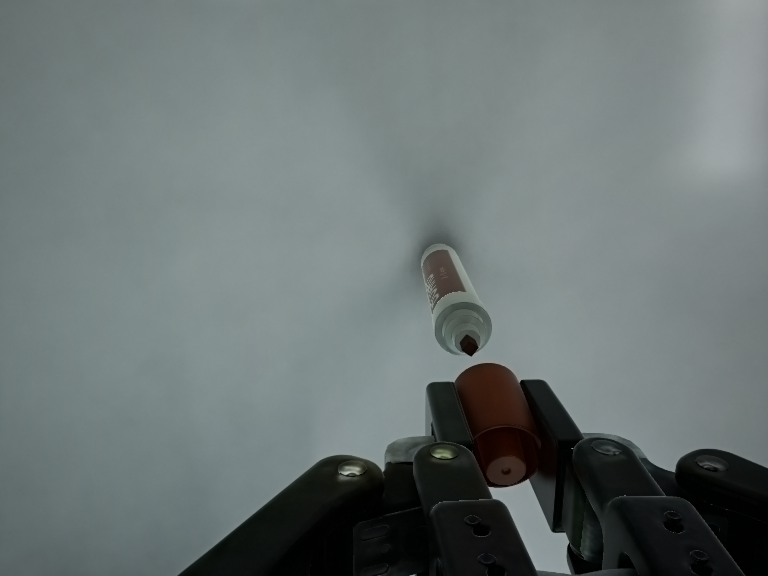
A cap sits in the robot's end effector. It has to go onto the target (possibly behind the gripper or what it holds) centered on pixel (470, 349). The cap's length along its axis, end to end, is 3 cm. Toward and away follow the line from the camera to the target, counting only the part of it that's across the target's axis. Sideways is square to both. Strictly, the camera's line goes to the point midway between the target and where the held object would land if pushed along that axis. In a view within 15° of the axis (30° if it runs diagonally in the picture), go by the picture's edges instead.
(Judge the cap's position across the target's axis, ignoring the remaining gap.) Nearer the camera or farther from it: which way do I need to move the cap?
Nearer the camera.
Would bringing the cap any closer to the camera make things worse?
No
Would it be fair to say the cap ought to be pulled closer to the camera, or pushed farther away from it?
pulled
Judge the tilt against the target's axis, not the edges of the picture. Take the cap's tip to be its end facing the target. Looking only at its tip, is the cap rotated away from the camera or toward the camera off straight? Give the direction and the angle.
Toward the camera, 11°
